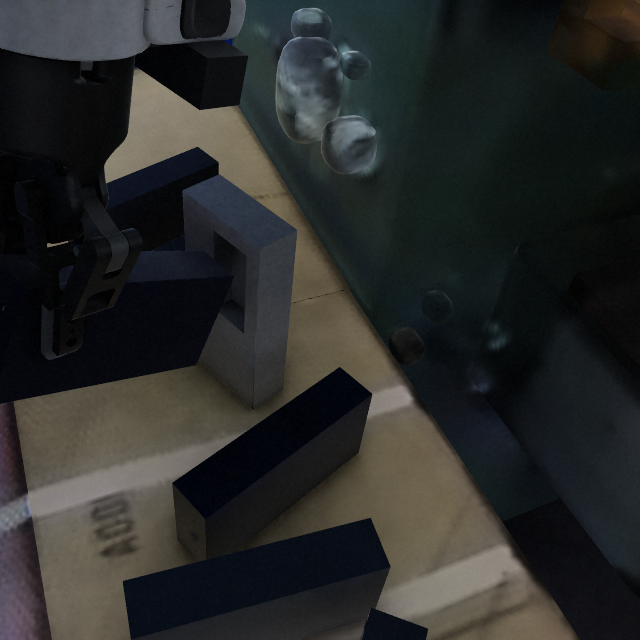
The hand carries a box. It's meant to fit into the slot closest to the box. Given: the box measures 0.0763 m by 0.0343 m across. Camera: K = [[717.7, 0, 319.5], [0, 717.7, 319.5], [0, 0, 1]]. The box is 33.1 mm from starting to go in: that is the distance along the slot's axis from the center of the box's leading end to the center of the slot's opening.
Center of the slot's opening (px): (229, 283)
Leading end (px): (199, 308)
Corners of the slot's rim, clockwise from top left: (213, 230), (246, 255), (244, 333), (214, 308)
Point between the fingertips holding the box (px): (41, 322)
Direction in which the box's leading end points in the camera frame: [0.59, -0.09, 0.80]
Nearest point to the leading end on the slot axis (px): (193, 303)
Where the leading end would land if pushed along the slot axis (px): (235, 288)
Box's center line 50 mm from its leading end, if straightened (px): (140, 341)
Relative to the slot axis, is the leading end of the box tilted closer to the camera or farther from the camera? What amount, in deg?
Farther, 20.7 degrees
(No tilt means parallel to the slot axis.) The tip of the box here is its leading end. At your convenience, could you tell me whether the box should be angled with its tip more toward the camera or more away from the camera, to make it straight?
Toward
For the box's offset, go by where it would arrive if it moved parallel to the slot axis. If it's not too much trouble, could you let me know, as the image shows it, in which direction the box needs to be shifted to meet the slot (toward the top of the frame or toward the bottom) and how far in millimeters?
Toward the top of the frame, 5.4 mm
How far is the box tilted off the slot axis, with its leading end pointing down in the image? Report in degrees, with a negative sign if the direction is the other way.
16.3
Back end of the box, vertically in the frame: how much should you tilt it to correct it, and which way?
16.3°, down
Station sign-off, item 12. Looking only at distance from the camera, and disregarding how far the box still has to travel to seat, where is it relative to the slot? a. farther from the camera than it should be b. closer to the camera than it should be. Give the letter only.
b
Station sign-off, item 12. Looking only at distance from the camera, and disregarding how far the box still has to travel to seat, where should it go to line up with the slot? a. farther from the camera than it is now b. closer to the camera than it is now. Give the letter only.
a
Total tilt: 26.1 degrees
